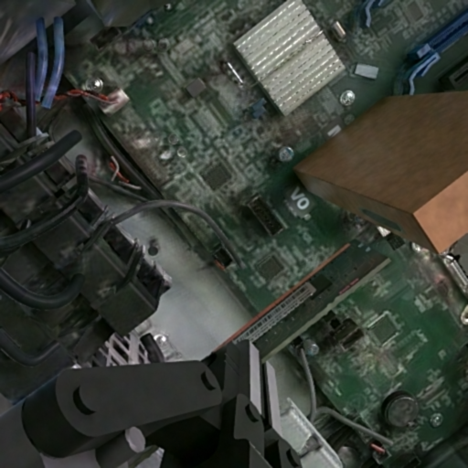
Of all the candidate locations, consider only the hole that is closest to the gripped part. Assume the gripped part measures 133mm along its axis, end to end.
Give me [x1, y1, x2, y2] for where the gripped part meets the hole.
[228, 160, 468, 400]
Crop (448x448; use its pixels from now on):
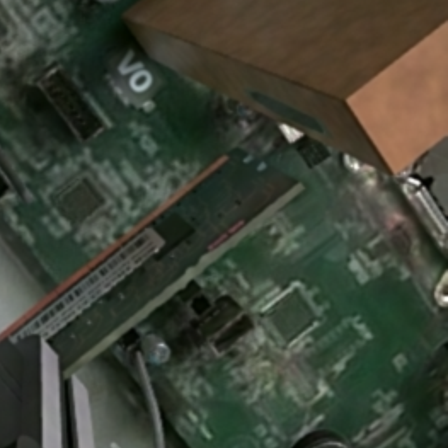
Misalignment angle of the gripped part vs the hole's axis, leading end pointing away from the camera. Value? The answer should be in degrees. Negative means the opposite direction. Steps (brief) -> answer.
If it were straight, the gripped part would be seen about 81° from end-on
It's seen about 80° from end-on
Its tail end leans 81 - 80 = 1° toward the camera, so its leading end points away from the camera
Final answer: 1
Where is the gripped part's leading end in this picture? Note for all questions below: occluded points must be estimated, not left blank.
[267, 165]
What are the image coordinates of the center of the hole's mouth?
[283, 110]
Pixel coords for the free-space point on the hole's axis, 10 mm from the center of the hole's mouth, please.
[242, 142]
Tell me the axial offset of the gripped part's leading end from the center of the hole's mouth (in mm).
8.7
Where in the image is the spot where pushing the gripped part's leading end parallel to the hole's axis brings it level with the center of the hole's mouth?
[303, 137]
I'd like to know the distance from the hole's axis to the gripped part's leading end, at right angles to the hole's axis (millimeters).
6.7
